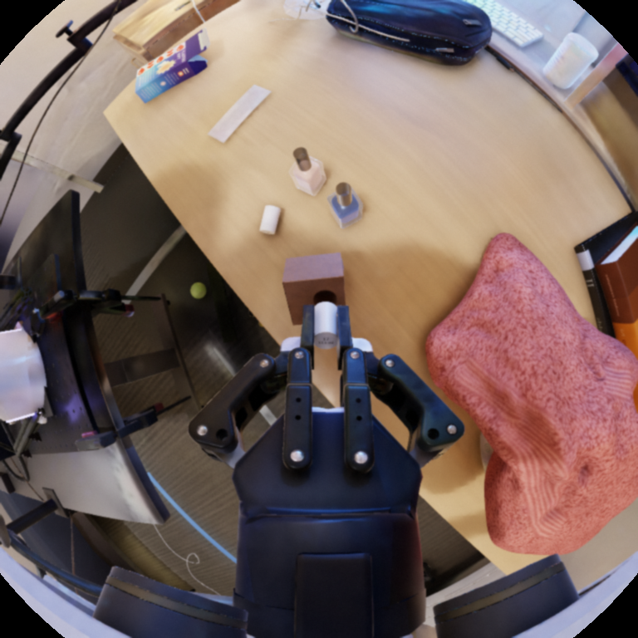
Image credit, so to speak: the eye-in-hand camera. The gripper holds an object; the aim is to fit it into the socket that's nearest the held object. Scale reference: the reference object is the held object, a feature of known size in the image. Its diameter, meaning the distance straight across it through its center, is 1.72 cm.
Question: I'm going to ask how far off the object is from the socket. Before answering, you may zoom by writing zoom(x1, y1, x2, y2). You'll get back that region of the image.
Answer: zoom(260, 270, 360, 370)
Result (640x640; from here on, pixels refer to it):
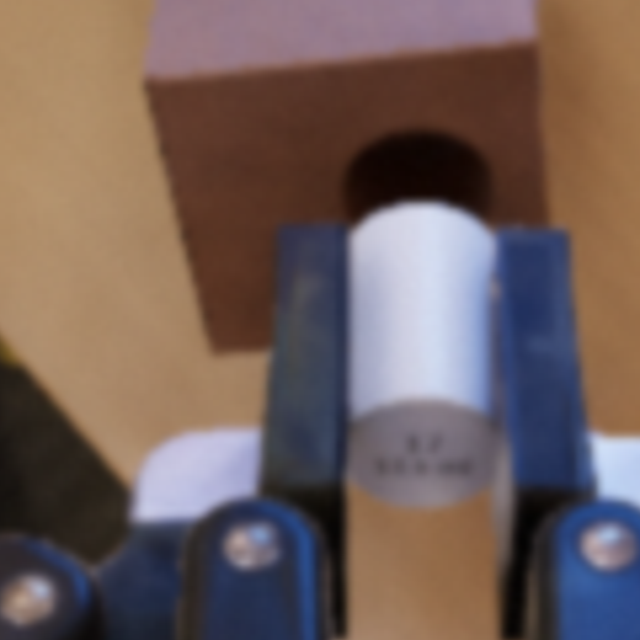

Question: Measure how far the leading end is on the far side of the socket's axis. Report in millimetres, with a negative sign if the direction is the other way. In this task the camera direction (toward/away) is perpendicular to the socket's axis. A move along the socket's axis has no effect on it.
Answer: -6.0

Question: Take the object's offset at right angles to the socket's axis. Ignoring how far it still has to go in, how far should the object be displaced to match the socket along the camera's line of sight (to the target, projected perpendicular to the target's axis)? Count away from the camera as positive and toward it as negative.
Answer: +6.0 mm

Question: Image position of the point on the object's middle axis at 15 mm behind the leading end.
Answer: [422, 364]

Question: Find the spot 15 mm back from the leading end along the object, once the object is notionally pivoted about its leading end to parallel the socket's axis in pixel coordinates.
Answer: [424, 362]

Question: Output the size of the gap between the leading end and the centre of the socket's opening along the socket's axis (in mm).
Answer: 19.3 mm

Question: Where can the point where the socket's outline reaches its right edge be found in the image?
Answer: [495, 187]

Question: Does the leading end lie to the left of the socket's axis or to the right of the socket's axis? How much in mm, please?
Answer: 0.0 mm

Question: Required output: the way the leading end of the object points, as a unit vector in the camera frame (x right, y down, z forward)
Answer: [0.01, -0.70, 0.71]

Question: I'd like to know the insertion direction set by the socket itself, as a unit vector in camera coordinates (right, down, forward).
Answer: [-0.01, -0.69, 0.72]

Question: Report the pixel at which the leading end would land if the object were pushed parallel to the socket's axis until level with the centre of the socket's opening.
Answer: [416, 150]

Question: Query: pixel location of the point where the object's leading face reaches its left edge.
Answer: [340, 265]

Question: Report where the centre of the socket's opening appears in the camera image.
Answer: [418, 190]
